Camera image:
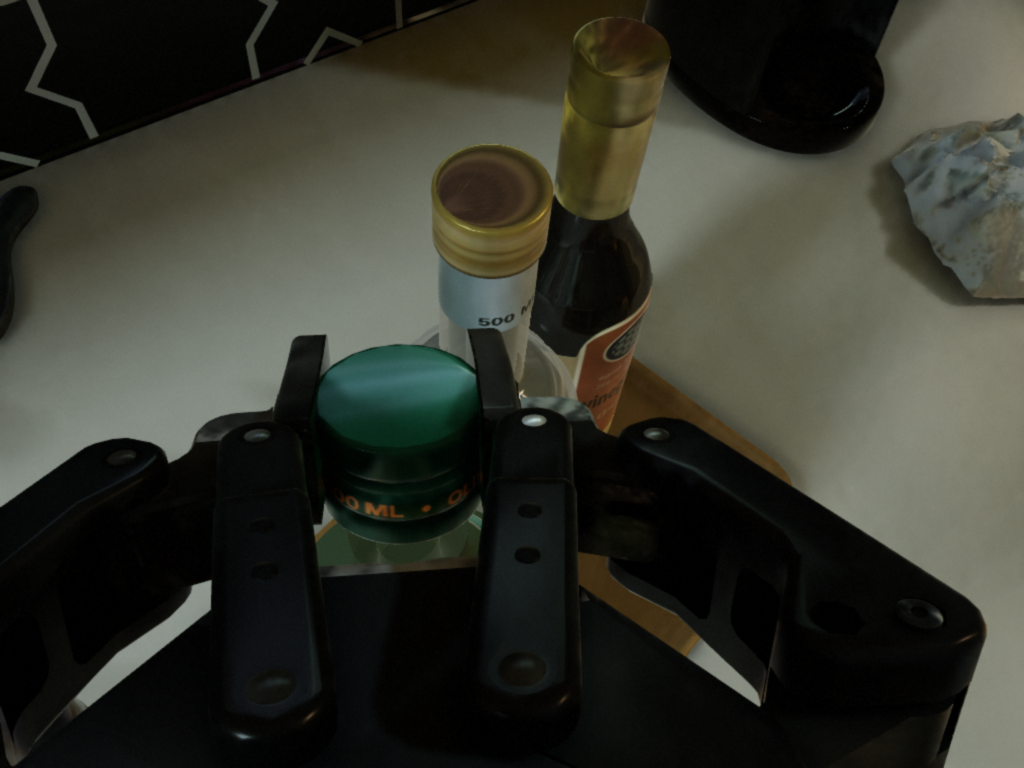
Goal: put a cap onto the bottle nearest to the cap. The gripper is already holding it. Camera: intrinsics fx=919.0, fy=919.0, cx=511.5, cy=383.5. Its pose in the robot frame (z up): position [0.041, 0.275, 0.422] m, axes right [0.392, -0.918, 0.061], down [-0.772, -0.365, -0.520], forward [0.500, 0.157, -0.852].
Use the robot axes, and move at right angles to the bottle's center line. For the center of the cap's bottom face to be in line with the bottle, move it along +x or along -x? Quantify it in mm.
0.1 mm +x
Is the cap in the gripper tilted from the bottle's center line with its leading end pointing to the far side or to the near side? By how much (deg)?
21° to the near side
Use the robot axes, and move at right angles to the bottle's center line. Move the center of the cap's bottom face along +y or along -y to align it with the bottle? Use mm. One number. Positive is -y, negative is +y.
0.0
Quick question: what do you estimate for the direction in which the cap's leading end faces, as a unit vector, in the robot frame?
[-0.32, -0.16, -0.93]
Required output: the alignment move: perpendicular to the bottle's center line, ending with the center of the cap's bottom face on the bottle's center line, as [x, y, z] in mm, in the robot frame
[0.1, 0.0, 0.0]
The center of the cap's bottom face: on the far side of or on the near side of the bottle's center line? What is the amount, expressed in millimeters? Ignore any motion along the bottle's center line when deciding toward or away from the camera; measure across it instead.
0.1 mm to the near side
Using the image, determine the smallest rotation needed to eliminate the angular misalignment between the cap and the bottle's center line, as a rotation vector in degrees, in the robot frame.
[9, -19, 0]
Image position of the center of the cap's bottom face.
(404, 487)
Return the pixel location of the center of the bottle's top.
(408, 524)
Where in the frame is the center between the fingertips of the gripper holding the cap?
(401, 375)
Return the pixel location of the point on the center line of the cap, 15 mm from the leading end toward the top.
(401, 427)
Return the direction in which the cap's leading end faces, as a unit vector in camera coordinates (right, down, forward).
[-0.03, 0.79, 0.61]
